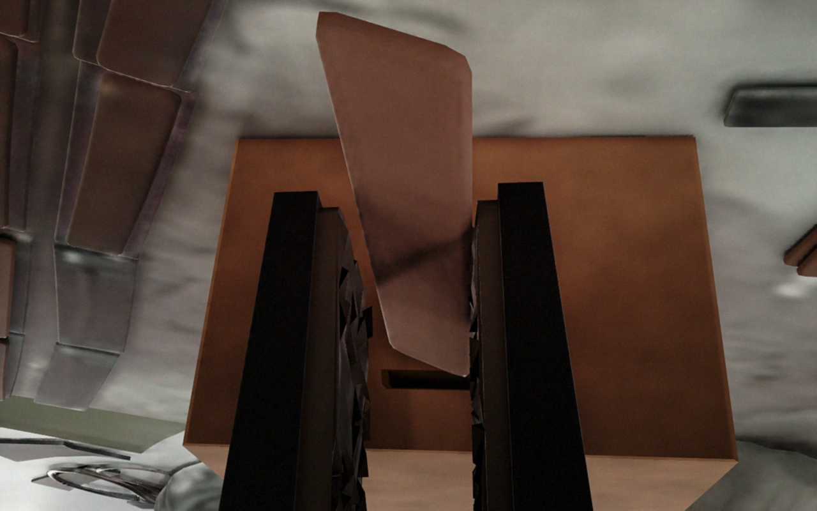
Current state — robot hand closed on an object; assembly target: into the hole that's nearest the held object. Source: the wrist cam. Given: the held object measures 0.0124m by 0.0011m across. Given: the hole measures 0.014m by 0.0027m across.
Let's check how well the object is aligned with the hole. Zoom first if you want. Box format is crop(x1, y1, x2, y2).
crop(310, 190, 560, 440)
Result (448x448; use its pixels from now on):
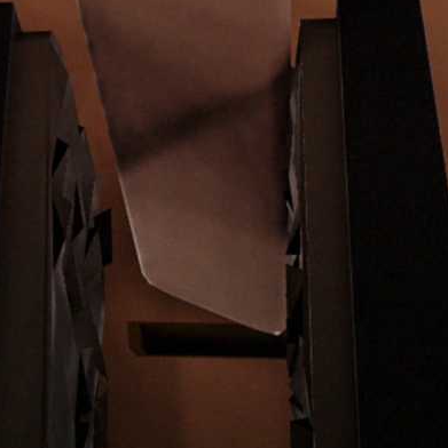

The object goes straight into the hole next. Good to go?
No. Twist the object 22° counterclockwise, as seen from its back end. Then slide it straight in.

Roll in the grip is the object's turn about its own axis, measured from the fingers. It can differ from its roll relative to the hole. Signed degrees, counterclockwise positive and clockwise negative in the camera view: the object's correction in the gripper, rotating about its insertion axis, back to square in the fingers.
24°

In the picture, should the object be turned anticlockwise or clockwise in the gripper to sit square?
anticlockwise
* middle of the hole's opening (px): [221, 340]
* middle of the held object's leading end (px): [214, 308]
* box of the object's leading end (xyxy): [147, 276, 289, 339]
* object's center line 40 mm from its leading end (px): [180, 50]

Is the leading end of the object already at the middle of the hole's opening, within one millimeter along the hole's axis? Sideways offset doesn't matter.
no
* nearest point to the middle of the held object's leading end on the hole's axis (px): [215, 302]
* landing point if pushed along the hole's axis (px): [220, 346]
